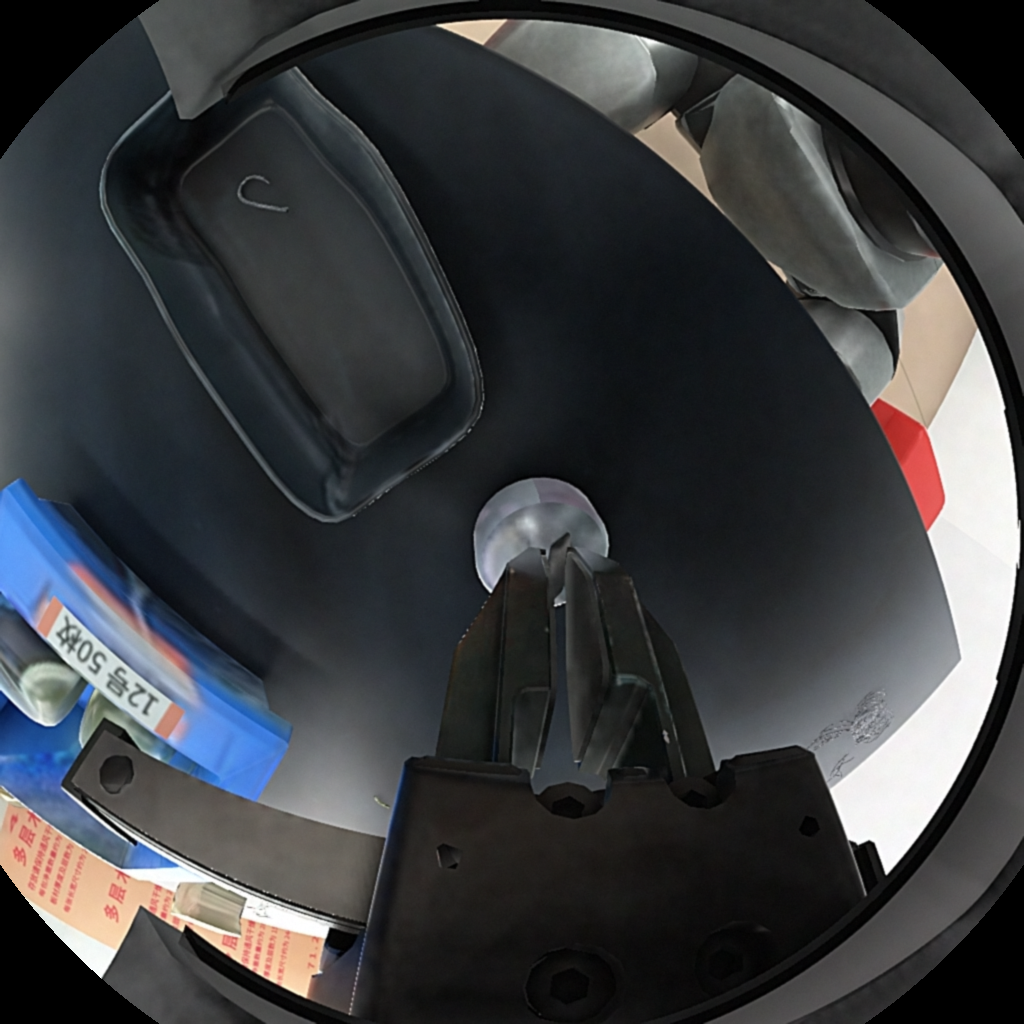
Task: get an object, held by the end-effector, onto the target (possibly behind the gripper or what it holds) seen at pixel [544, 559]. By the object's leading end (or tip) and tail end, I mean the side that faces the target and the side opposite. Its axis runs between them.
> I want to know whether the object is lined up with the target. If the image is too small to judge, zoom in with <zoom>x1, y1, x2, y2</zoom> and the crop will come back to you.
<zoom>460, 410, 750, 700</zoom>
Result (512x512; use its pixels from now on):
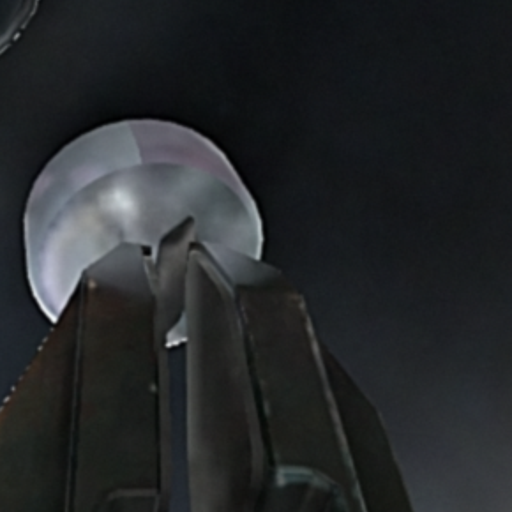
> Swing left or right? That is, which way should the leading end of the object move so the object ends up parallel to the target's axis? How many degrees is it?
left, 1°
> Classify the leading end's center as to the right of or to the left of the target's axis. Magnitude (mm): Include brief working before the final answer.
Leading end at (172, 275), target at (149, 263)
Gap along the axis ≈ 4.6 mm
Pushed straight on, it lands at (166, 258)
Its miss has a component of 17.2 px right
Scale that way ≈ 6.62 px/mm
Offset = 17.2 / 6.62 = 2.6 mm
So: right, 2.6 mm
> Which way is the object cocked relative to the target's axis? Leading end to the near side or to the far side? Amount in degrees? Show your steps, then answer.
If it were straight, the object would be seen about 36° from end-on
It's seen about 16° from end-on
Its tail end leans 36 - 16 = 20° to the near side, so its leading end points to the far side
So: far side, 20°
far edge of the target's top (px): (179, 346)
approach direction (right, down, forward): [-0.12, -0.45, 0.89]
